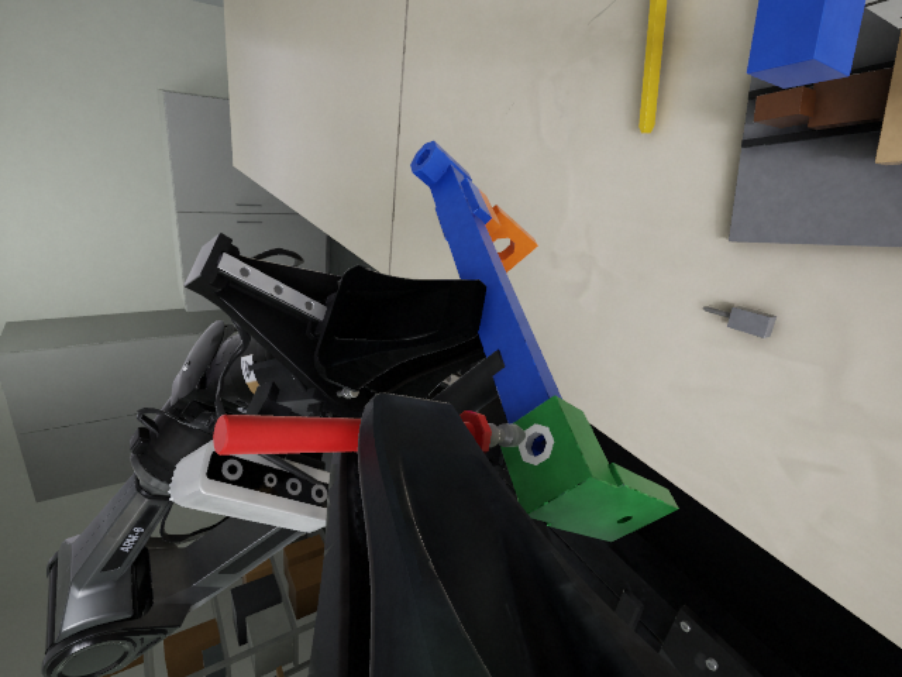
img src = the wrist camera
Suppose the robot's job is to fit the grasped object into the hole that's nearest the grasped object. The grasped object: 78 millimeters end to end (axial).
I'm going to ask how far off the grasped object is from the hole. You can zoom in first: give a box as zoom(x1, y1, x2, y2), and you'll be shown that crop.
zoom(440, 380, 590, 530)
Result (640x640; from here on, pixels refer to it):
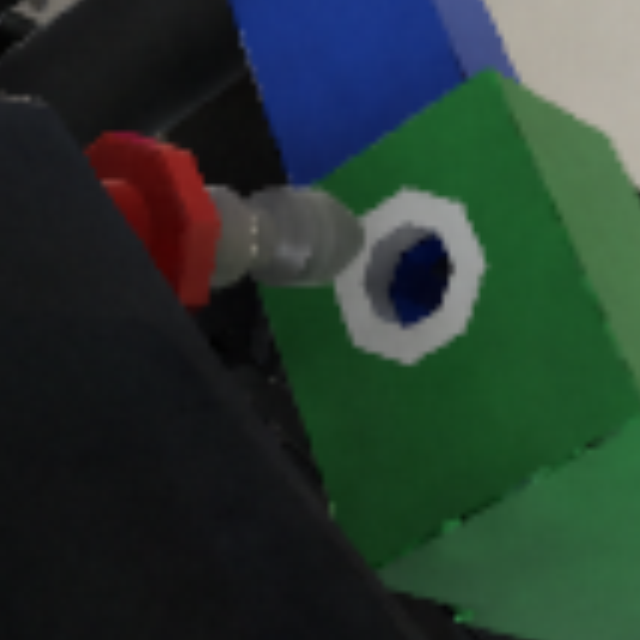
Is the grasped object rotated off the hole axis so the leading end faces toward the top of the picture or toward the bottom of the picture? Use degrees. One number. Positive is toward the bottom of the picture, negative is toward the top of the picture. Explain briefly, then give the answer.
Leading end at (347, 237)
10 mm back along its center line: (244, 237)
If it were straight, that would be at (254, 195)
The difference has a component of 41.8 px toward the bottom of the picture
At about 16.63 px/mm, that's 41.8 / 16.63 = 2.5 mm
Its back end leans asin(2.5 / 10) = 14° that way, so its leading end points toward the top of the picture
Final answer: -14
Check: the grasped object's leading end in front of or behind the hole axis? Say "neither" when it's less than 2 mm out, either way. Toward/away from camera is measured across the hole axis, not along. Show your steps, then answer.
Leading end at (347, 237), hole at (408, 275)
Gap along the axis ≈ 7.2 mm
Pushed straight in, it lands at (409, 265)
Its miss has a component of 2.3 px away from the viewer
Scale that way ≈ 12.65 px/mm
Offset = 2.3 / 12.65 = 0.2 mm
Final answer: neither
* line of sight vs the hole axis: 36°
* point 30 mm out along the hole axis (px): (117, 146)
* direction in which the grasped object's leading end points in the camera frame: [0.72, 0.14, 0.68]
